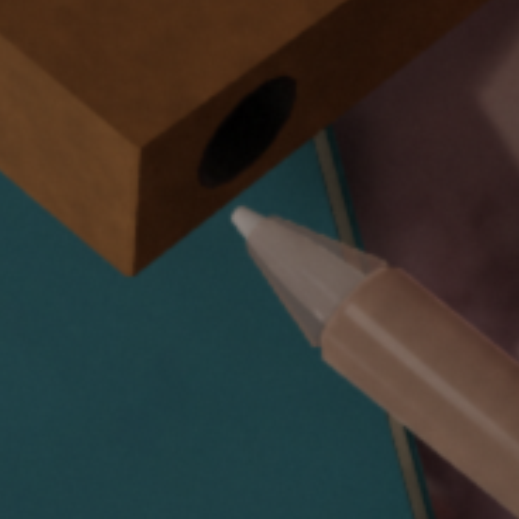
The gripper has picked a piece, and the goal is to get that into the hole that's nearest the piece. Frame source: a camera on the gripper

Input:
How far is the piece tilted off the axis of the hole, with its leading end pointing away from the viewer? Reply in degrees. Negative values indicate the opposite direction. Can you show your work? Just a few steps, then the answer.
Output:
If it were straight, the piece would be seen about 70° from end-on
It's seen about 71° from end-on
Its rear end leans 71 - 70 = 1° away from the viewer, so its leading end points toward the viewer
Answer: -1

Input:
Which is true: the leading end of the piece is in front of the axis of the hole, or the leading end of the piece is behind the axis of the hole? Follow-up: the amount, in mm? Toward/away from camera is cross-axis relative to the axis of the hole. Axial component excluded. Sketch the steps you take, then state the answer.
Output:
Leading end at (236, 212), hole at (248, 132)
Gap along the axis ≈ 6.7 mm
Pushed straight in, it lands at (179, 165)
Its miss has a component of 31.0 px toward the viewer
Scale that way ≈ 4.24 px/mm
Offset = 31.0 / 4.24 = 7.3 mm
Answer: 7.3 mm in front
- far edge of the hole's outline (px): (264, 148)
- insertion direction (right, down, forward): [-0.77, -0.63, 0.08]
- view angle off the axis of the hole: 69°
